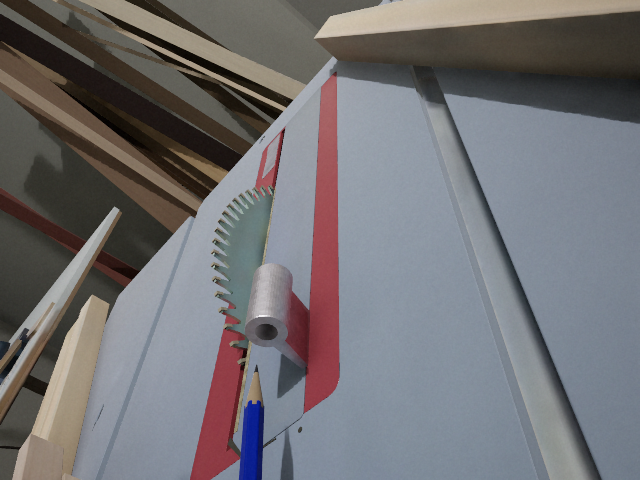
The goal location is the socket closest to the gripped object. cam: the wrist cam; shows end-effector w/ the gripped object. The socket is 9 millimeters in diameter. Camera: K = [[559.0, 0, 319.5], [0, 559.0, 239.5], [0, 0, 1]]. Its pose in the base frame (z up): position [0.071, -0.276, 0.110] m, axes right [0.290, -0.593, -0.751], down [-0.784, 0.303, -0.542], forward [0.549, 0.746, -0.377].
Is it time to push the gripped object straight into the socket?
No. Swing the gripped object's rear end 3.4 degrees to the left and 5.5 degrees further from the camera, pivoting on its leading end. Move the gripped object 1.9 mm to the right. Then slide it straight in.
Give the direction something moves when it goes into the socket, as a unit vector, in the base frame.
[0.91, 0.42, 0.00]
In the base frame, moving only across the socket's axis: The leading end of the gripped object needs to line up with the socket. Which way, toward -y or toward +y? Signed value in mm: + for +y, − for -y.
-1.0
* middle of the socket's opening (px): [266, 332]
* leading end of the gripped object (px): [256, 364]
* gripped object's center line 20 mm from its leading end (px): [254, 407]
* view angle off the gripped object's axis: 43.5 degrees
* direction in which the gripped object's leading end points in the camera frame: [-0.06, -0.51, 0.86]
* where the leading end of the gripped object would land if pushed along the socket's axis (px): [261, 331]
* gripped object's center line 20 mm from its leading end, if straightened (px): [250, 410]
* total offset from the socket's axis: 1.9 mm
